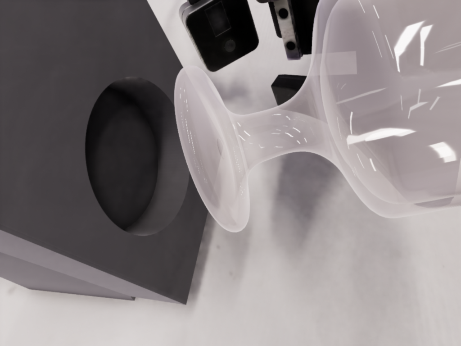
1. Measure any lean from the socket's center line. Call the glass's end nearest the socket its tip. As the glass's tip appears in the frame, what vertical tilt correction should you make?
Tip tilted up
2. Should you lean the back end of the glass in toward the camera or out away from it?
toward
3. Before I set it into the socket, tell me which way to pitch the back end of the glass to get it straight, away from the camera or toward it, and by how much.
Toward the camera by 9°
